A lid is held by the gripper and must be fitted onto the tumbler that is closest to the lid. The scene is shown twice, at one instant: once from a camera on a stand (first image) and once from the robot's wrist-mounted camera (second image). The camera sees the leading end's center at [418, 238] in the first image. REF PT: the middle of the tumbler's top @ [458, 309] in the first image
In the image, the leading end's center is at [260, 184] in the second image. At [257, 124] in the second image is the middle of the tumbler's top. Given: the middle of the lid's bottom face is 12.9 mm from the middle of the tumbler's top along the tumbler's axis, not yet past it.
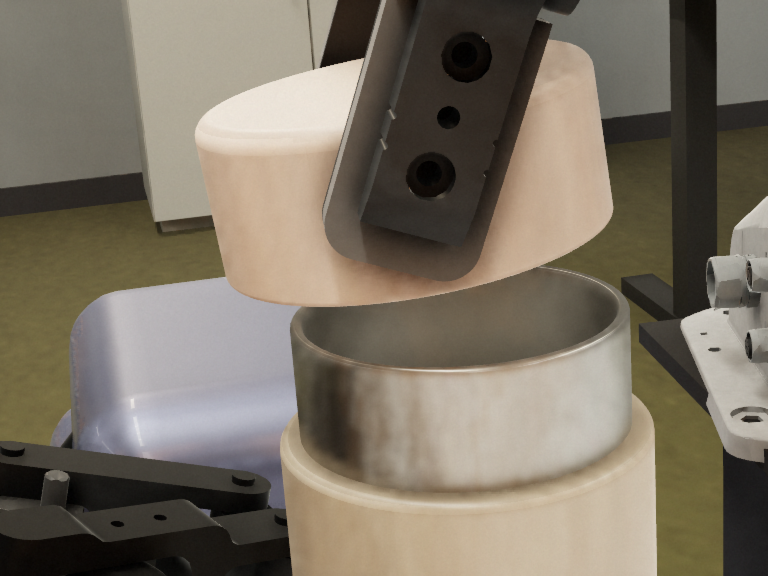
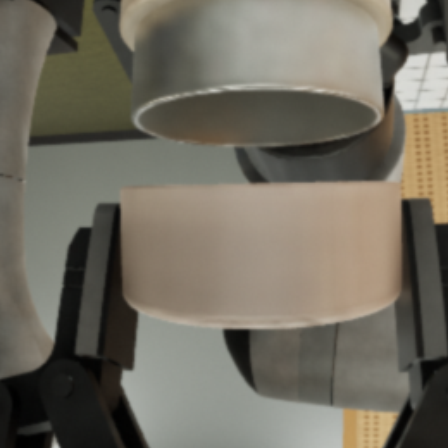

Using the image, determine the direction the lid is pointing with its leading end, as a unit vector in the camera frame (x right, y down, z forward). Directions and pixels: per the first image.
[0.18, 0.94, 0.30]
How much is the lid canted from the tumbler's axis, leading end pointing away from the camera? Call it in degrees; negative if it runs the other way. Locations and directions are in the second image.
-6
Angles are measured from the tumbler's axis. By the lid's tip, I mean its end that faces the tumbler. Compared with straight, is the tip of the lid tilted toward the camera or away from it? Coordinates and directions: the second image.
The tip is tilted 6° toward the camera.
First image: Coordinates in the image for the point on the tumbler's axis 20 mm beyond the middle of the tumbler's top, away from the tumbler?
[451, 192]
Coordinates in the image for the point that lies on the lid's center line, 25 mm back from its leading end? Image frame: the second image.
[262, 292]
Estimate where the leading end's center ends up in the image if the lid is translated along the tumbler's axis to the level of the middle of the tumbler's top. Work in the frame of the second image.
[259, 130]
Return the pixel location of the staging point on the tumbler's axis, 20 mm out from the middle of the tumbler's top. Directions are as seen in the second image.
[258, 214]
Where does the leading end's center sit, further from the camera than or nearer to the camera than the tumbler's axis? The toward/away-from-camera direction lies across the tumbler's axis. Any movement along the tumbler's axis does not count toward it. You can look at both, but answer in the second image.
Further
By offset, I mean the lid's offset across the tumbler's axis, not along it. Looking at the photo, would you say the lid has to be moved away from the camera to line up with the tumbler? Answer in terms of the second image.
No
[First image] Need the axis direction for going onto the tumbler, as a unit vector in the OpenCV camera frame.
[0.07, 0.95, 0.30]
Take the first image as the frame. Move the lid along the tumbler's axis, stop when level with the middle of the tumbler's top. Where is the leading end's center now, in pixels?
[423, 312]
